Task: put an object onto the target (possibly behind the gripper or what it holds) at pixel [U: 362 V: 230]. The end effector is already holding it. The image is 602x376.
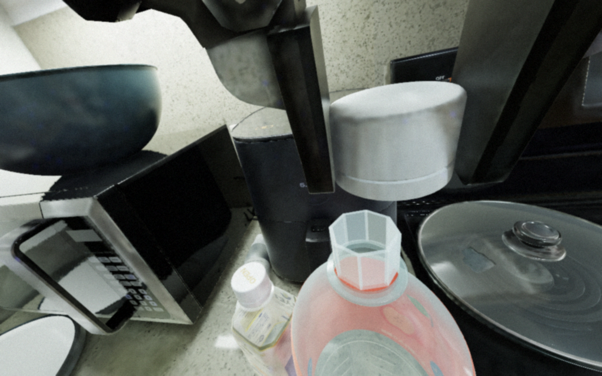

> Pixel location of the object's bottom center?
(387, 169)
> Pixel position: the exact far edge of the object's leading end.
(384, 146)
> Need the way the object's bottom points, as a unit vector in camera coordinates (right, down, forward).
[0.22, 0.82, 0.53]
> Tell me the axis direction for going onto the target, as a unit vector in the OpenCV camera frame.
[0.18, 0.86, 0.48]
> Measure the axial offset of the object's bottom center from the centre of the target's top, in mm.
25.9 mm
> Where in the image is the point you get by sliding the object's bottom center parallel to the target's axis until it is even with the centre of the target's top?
(386, 235)
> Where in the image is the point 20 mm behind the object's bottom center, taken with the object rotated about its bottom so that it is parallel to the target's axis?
(388, 95)
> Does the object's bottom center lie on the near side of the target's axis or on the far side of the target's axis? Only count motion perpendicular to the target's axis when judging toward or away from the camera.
near side
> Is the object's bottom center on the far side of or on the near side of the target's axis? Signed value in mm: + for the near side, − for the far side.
2.5
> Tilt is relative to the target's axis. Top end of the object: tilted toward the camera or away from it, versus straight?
Toward
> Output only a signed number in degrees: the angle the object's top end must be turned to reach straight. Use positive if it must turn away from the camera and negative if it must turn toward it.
4
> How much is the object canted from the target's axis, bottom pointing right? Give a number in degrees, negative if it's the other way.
1
